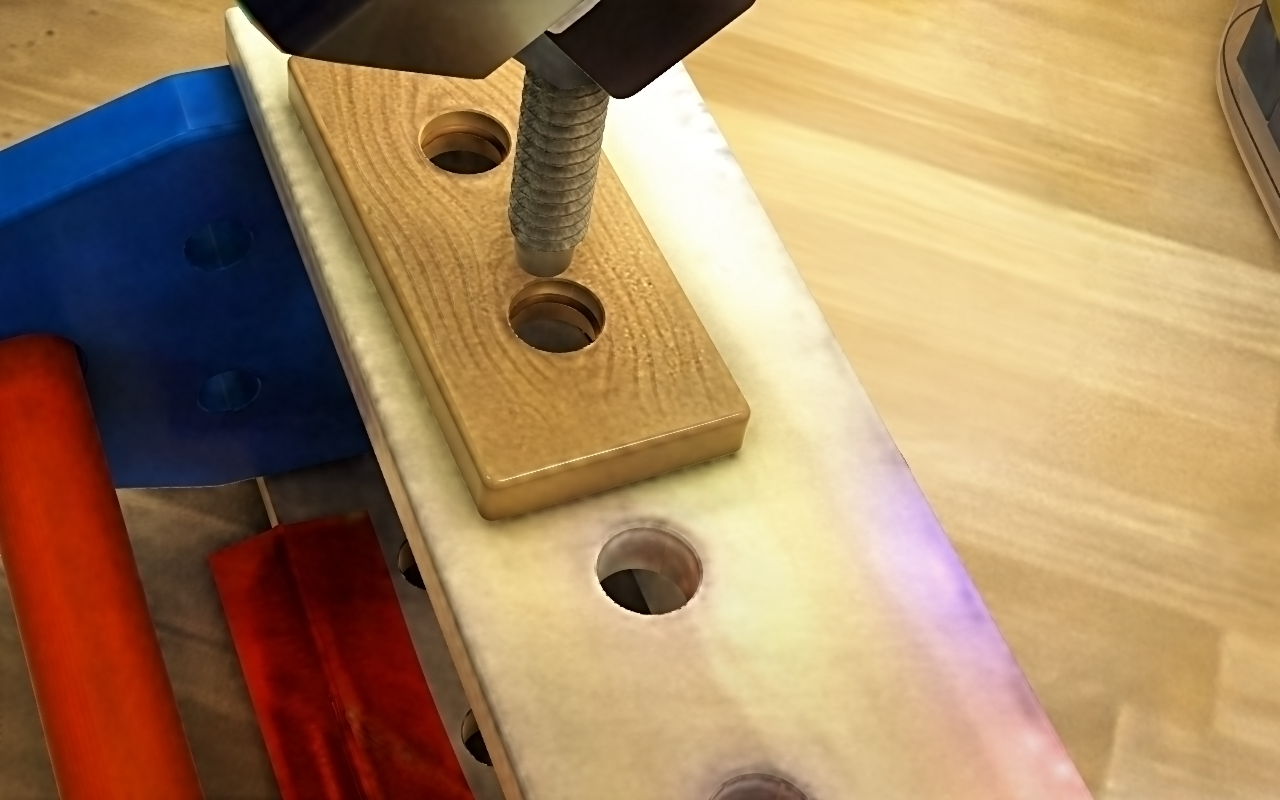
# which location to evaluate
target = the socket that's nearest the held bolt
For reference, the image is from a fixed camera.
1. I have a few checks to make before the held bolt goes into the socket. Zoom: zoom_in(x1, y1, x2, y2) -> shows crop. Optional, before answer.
zoom_in(360, 0, 830, 470)
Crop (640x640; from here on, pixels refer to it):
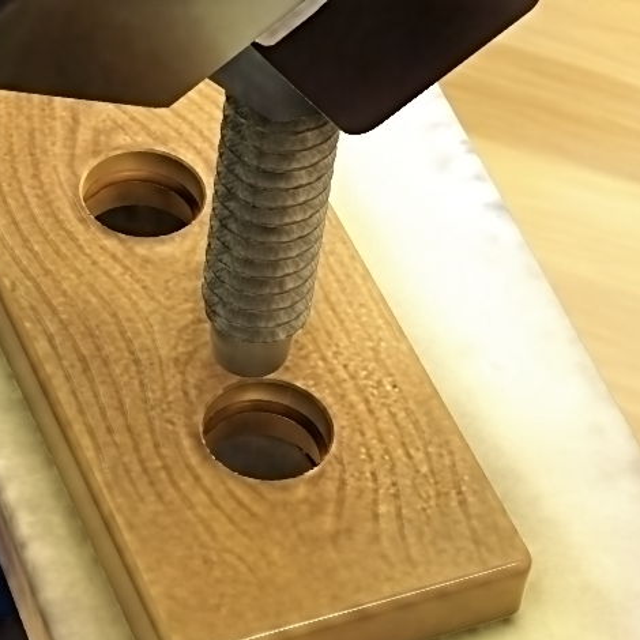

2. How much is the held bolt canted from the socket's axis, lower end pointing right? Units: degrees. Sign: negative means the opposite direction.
-1

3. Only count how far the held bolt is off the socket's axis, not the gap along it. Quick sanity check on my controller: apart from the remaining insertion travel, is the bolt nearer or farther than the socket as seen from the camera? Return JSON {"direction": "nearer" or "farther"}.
{"direction": "farther"}
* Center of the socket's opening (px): (266, 428)
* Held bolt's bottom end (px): (248, 351)
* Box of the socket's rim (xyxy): [202, 380, 331, 478]
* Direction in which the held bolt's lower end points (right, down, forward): [-0.13, 0.61, 0.78]
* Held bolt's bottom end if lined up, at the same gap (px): (271, 394)
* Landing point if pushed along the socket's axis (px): (244, 385)
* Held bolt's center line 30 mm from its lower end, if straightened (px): (273, 140)
